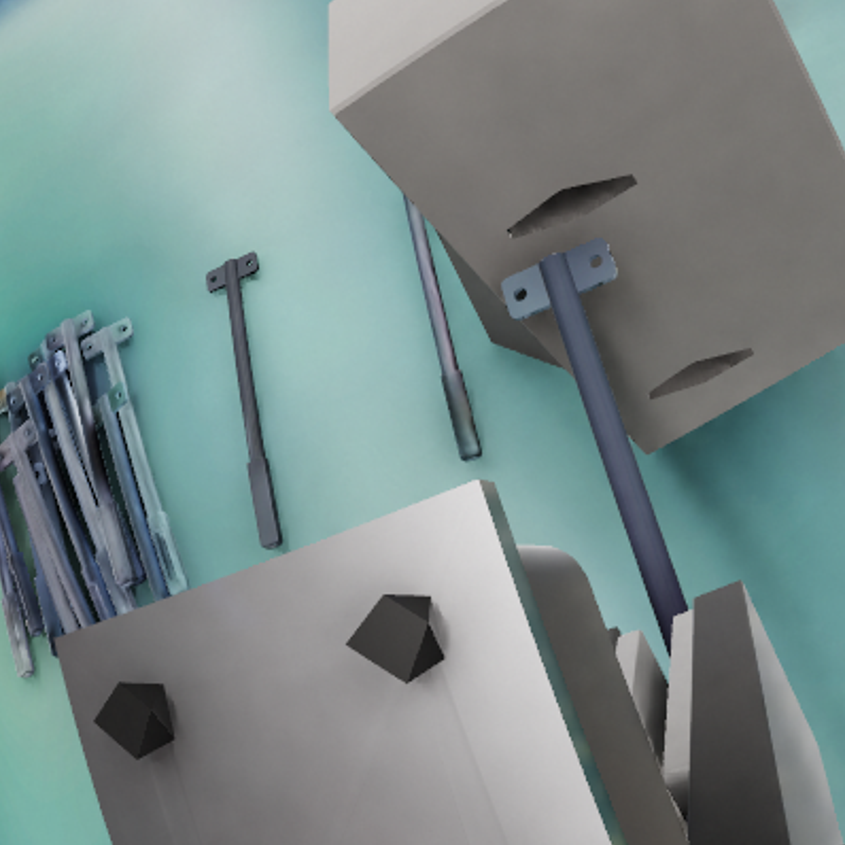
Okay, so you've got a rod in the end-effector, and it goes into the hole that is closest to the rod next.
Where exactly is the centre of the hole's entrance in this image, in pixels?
[570, 204]

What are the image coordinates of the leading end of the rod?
[551, 258]

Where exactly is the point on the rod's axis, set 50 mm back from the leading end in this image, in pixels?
[653, 559]

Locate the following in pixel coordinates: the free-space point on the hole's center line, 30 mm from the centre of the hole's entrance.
[618, 334]

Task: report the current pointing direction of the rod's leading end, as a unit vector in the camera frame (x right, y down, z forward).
[-0.32, -0.84, 0.45]

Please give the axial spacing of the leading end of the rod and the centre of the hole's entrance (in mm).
2.4 mm

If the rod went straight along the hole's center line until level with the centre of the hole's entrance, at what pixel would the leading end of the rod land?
[548, 249]

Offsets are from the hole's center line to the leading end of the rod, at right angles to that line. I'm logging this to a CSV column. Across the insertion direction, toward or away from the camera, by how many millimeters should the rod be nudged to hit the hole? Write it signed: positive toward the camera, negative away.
7.1

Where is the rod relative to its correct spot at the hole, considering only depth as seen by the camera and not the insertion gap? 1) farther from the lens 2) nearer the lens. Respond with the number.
1

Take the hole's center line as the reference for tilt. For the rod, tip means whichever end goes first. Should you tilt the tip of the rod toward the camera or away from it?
away

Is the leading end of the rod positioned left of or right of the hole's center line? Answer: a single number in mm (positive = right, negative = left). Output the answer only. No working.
-5.5

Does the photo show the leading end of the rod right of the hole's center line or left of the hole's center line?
Left
